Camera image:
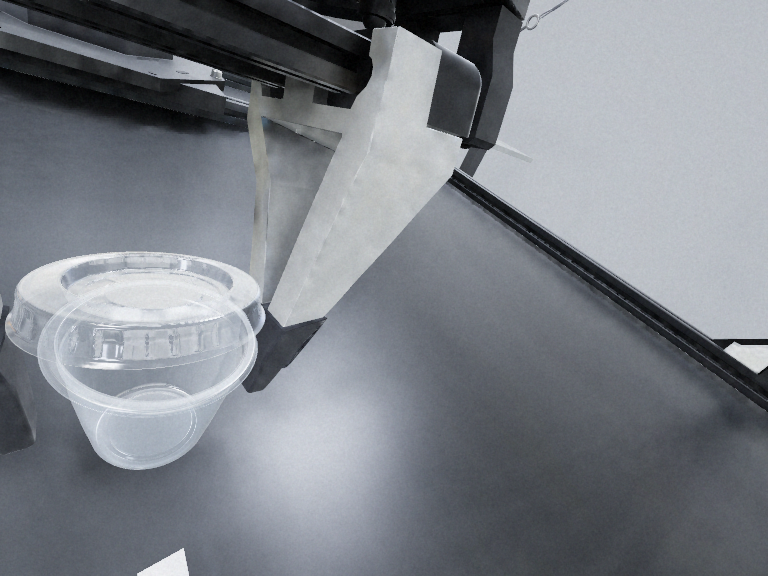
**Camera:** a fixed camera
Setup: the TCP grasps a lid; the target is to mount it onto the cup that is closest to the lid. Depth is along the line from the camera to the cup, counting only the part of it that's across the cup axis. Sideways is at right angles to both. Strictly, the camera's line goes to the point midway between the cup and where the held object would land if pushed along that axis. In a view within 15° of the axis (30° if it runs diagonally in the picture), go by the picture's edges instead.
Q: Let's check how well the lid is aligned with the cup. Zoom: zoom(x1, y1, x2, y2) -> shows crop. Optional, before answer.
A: zoom(0, 170, 390, 560)
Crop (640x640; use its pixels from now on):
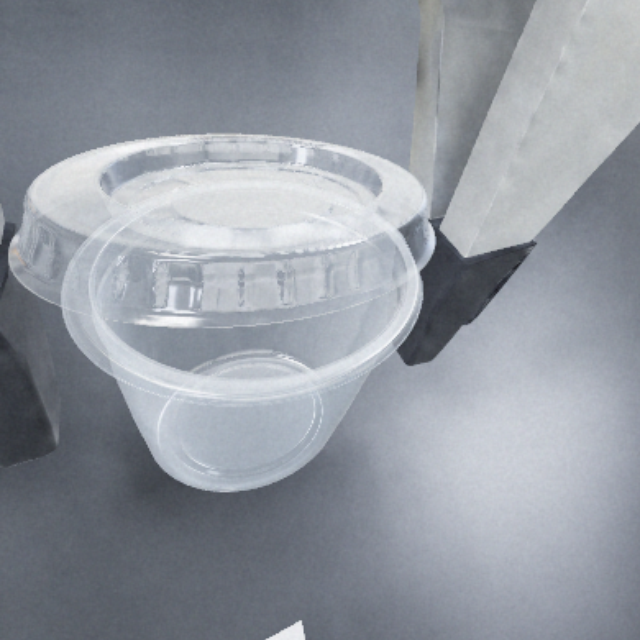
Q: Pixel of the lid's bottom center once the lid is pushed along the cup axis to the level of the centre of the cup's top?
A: (251, 268)
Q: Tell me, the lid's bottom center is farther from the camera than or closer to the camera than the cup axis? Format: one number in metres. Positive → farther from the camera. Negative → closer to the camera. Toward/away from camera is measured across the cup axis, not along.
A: 0.000
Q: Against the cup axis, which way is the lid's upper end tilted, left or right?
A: Left
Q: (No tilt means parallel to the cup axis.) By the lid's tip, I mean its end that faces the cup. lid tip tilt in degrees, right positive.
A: 4
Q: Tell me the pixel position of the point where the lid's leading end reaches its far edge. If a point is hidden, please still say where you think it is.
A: (267, 172)
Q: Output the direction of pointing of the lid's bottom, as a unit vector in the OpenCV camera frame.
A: [-0.20, 0.93, 0.31]
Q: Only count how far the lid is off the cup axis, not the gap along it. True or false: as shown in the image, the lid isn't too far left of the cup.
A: False
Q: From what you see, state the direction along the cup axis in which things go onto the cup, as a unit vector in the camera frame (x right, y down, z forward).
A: [-0.38, 0.78, 0.49]
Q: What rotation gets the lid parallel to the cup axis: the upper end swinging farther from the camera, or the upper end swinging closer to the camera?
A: Closer
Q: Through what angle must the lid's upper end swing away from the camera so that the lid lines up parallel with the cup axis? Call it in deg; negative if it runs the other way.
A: -16
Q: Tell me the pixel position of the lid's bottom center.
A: (255, 231)
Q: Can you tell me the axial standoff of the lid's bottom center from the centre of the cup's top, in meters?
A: 0.007
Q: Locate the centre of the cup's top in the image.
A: (268, 268)
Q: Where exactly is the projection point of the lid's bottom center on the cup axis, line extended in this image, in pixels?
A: (273, 232)
